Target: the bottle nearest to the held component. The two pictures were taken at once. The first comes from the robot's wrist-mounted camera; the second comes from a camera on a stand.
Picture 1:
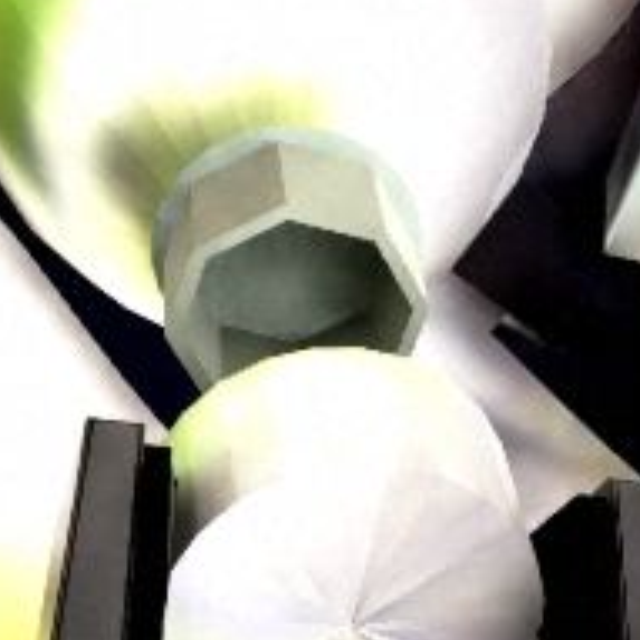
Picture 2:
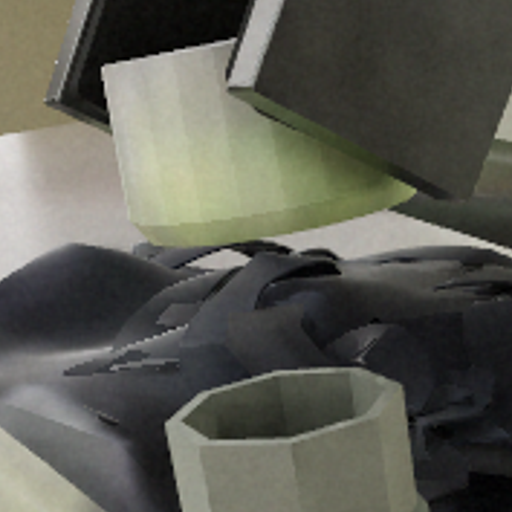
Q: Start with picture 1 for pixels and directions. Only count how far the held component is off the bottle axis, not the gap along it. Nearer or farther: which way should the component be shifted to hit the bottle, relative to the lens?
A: Nearer
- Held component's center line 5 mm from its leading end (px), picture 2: (272, 161)
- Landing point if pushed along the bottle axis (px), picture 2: (307, 388)
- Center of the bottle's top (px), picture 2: (283, 403)
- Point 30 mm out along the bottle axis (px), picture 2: (234, 90)
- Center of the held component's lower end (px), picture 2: (282, 213)
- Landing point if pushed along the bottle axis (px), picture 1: (307, 363)
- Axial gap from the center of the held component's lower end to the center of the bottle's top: 18 mm
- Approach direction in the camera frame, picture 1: [-0.04, -0.39, 0.92]

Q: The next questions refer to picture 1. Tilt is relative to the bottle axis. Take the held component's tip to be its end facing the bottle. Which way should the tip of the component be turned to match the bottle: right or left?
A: Right
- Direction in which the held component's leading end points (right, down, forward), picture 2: [0.18, 0.93, 0.32]
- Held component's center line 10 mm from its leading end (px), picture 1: (339, 568)

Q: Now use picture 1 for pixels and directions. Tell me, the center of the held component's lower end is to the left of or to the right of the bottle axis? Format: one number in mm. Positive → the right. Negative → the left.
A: 0
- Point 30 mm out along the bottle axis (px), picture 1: (323, 541)
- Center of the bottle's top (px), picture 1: (296, 321)
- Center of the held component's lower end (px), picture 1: (322, 485)

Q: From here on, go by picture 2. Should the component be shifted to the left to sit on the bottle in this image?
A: Yes

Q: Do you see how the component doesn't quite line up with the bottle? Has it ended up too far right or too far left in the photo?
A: It's ended up too far right.
